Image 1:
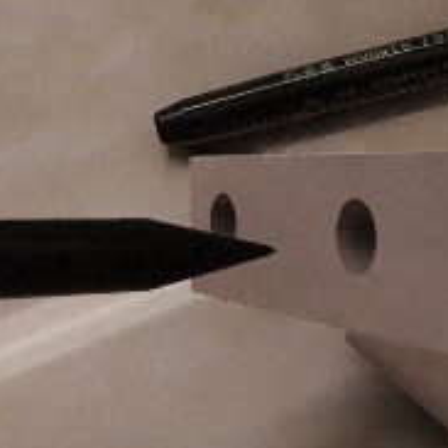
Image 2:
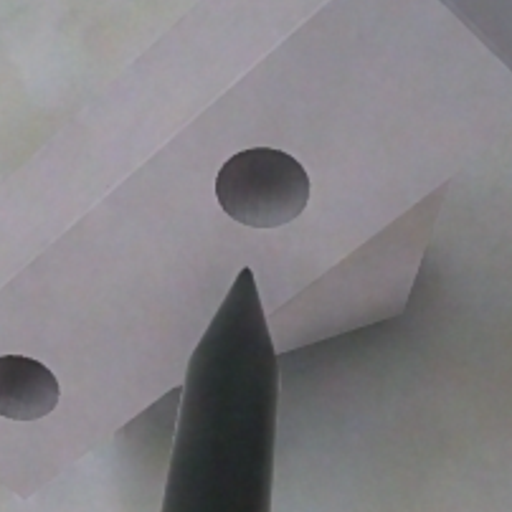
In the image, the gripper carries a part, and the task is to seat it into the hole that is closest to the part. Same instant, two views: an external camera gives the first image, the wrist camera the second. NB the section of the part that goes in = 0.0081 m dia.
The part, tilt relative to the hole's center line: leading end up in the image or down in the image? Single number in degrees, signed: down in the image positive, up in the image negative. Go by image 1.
1
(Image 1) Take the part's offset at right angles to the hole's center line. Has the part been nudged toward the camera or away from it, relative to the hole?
Away from it
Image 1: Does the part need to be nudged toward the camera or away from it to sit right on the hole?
Toward it
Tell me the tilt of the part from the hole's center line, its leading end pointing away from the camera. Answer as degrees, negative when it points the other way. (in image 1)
0
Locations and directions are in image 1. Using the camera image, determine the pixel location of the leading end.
(276, 250)
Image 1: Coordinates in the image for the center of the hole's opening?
(355, 237)
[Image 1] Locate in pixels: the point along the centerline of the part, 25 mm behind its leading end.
(65, 257)
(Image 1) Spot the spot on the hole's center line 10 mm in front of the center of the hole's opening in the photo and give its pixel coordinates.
(279, 240)
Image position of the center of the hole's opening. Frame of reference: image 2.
(262, 188)
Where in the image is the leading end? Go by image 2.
(246, 267)
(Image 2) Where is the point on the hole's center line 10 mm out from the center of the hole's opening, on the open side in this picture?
(256, 248)
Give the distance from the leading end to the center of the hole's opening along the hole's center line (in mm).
9 mm
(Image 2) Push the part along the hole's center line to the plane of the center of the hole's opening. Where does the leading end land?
(252, 213)
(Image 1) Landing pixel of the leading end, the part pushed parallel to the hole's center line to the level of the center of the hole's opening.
(343, 247)
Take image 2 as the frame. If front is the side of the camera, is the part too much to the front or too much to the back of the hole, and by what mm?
Too much to the back, 3 mm.
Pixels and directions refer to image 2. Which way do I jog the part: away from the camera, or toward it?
toward
